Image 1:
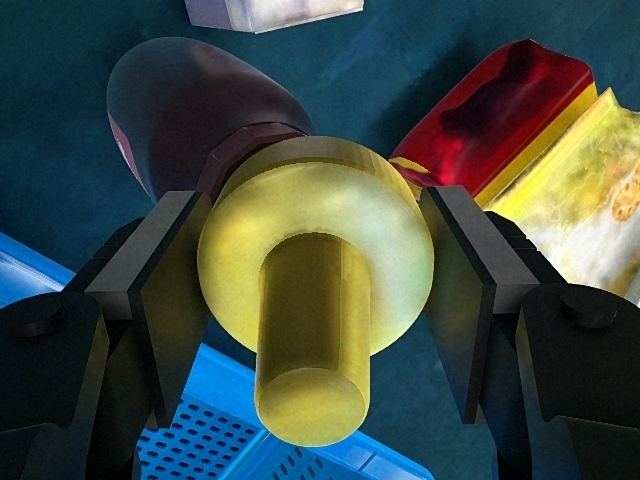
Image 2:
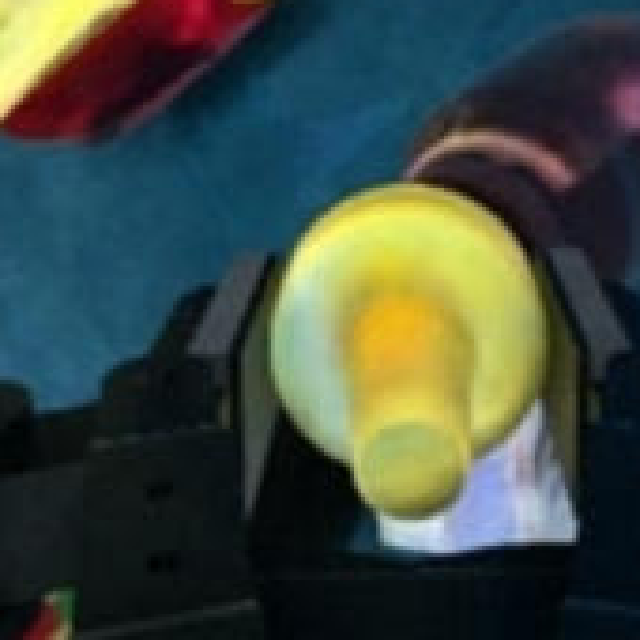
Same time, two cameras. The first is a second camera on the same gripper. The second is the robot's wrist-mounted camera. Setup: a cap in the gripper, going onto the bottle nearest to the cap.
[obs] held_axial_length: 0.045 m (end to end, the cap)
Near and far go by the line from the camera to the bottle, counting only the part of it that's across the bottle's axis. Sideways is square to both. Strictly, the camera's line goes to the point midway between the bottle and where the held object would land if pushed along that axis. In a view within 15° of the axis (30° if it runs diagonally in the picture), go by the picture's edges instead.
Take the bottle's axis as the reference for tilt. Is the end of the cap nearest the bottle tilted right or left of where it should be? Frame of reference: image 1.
right
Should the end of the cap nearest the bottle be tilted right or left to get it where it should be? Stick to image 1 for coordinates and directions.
left
